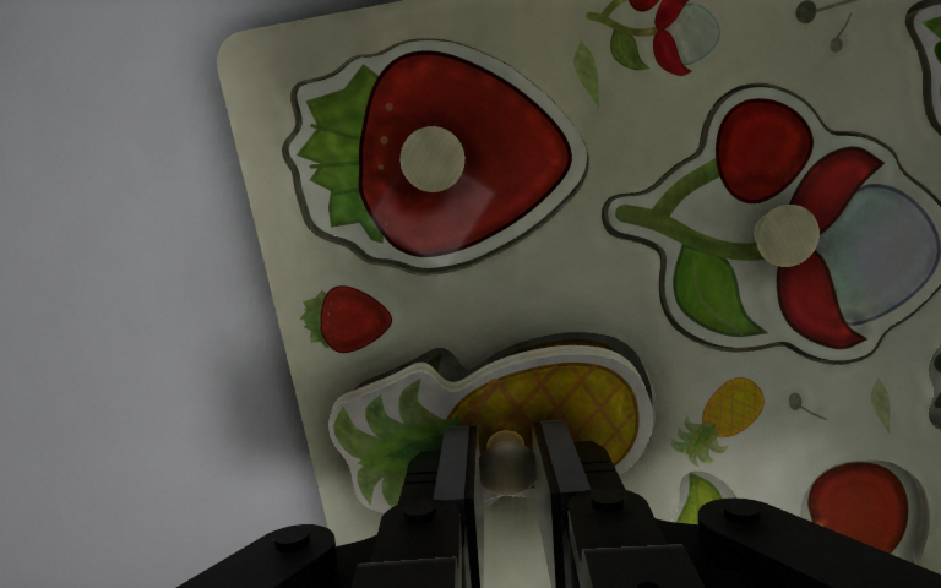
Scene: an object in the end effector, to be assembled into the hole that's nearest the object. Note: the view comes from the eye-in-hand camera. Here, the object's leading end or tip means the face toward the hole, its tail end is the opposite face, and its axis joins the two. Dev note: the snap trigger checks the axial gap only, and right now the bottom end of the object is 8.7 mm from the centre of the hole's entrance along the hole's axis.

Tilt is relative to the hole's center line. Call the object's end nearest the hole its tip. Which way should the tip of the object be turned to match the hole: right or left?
Left
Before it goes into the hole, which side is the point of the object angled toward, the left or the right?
It's angled toward the right.
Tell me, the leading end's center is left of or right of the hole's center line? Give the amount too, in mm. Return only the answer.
3 mm left
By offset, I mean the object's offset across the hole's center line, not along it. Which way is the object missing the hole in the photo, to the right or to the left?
It's missing it to the left.
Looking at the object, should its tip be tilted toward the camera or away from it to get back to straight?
away
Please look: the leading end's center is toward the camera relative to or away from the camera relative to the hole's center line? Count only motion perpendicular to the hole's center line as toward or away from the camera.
toward
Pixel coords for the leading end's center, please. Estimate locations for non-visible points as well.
(493, 425)
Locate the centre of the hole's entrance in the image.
(505, 425)
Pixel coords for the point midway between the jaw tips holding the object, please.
(508, 481)
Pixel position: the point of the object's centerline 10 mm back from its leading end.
(495, 455)
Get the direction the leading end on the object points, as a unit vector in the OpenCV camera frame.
[-0.01, -0.45, 0.89]
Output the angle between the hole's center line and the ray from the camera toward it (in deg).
21
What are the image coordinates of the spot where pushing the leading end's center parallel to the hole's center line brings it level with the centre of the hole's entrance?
(491, 412)
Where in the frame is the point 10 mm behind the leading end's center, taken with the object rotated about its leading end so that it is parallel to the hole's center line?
(495, 443)
